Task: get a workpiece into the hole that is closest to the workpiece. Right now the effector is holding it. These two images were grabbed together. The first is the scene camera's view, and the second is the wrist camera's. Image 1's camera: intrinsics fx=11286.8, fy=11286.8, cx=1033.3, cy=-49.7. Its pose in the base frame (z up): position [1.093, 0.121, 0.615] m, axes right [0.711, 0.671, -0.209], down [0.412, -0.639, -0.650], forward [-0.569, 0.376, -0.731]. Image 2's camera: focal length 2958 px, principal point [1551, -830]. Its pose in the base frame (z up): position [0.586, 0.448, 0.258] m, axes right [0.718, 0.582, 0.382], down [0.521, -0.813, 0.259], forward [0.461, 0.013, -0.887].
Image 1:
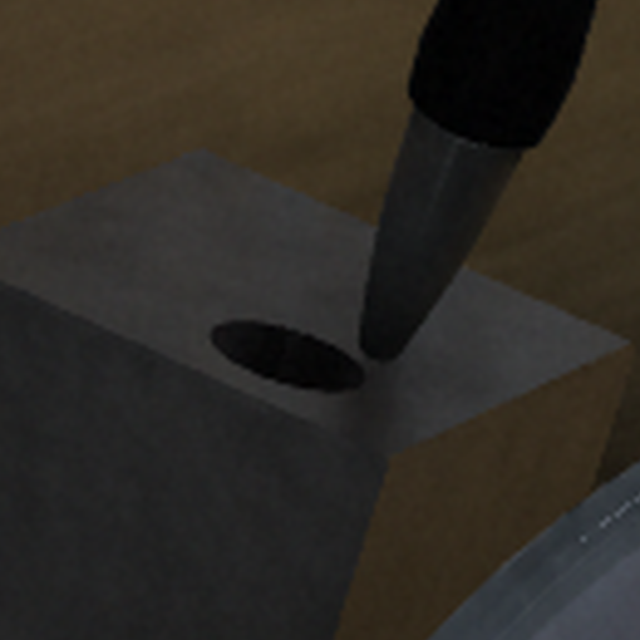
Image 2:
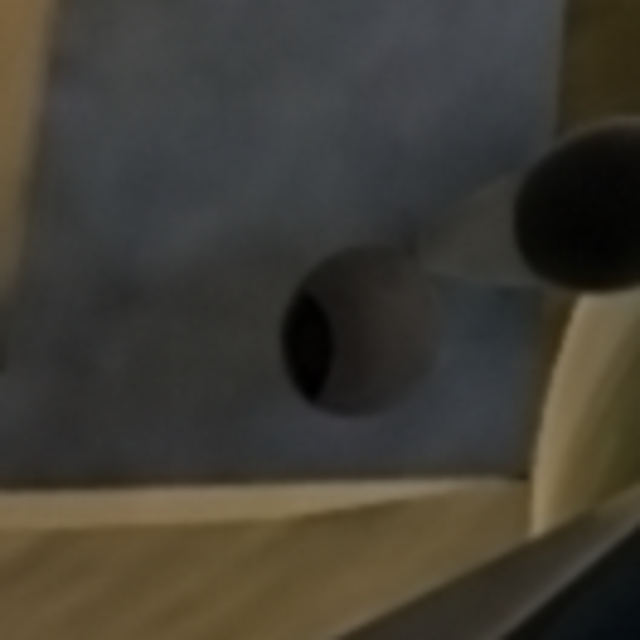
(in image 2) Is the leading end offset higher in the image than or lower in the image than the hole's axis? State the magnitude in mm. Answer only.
higher, 3.8 mm
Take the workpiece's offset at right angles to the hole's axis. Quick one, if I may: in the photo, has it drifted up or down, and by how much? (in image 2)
Up, 3.8 mm
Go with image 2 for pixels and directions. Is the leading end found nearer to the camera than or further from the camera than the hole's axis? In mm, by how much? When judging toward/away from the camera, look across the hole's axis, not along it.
further, 4.9 mm
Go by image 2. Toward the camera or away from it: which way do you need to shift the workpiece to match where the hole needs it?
Toward
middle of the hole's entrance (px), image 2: [363, 330]
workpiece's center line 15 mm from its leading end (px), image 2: [556, 219]
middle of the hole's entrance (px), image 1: [288, 356]
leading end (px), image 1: [375, 354]
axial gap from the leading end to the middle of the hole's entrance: 0.7 mm
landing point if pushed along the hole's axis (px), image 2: [429, 249]
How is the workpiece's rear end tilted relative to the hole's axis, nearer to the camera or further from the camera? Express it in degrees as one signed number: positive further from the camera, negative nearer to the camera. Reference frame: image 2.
+5
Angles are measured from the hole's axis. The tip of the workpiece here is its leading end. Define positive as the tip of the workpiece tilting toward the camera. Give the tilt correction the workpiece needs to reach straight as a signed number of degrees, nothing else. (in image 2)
-5
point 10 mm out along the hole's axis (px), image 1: [331, 215]
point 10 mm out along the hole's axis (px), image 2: [430, 313]
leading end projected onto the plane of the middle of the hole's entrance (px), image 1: [372, 364]
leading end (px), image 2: [433, 248]
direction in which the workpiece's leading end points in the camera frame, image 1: [-0.37, 0.87, 0.31]
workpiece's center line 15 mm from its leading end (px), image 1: [458, 152]
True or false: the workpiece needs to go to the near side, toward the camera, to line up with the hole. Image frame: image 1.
True
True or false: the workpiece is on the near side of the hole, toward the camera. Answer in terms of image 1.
False
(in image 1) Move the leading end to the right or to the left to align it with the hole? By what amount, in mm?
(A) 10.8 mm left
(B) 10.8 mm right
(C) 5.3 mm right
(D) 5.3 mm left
D
